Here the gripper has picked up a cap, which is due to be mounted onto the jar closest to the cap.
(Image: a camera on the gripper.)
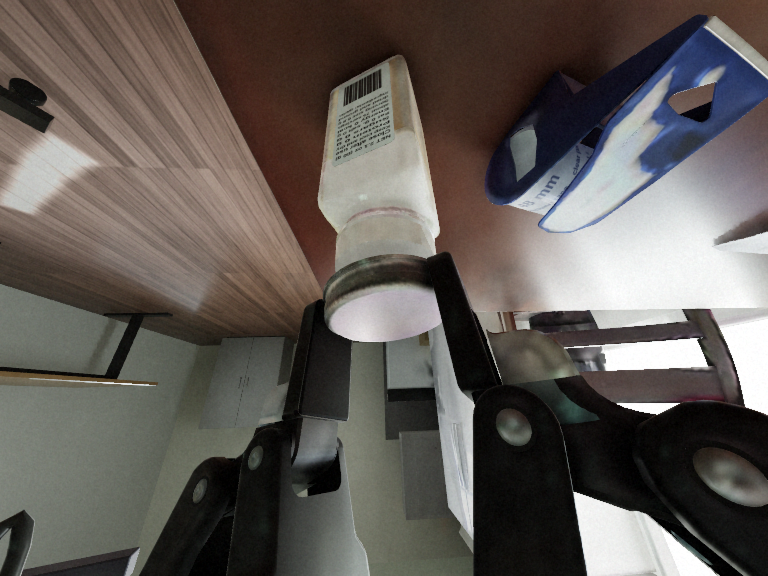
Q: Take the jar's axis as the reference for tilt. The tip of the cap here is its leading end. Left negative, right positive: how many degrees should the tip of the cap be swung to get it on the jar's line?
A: 4°
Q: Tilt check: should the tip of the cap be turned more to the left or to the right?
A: right
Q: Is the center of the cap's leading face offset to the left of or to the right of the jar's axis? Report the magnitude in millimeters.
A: 0.3 mm left
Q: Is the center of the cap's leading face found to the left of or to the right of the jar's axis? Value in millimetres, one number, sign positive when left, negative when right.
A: 0.3
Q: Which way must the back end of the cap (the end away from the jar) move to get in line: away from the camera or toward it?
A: Away from the camera
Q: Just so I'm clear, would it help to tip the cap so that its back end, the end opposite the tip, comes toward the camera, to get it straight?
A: No
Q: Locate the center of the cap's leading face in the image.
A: x=386, y=293
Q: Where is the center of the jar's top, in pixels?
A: x=385, y=270
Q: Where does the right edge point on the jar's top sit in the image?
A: x=436, y=268
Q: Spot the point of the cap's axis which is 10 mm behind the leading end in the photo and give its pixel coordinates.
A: x=389, y=318
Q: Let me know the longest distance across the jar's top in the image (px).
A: 102
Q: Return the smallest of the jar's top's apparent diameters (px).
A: 52
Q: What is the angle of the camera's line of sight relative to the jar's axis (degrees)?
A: 60
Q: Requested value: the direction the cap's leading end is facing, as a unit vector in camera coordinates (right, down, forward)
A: [-0.10, -0.84, 0.53]
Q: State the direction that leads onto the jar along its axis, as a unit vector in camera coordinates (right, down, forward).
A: [-0.03, -0.90, 0.43]
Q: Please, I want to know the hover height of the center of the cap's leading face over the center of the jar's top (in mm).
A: 9.9
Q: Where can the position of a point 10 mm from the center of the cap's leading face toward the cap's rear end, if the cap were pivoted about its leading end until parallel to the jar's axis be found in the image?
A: x=387, y=320
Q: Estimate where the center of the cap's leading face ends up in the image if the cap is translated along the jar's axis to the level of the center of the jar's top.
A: x=385, y=269
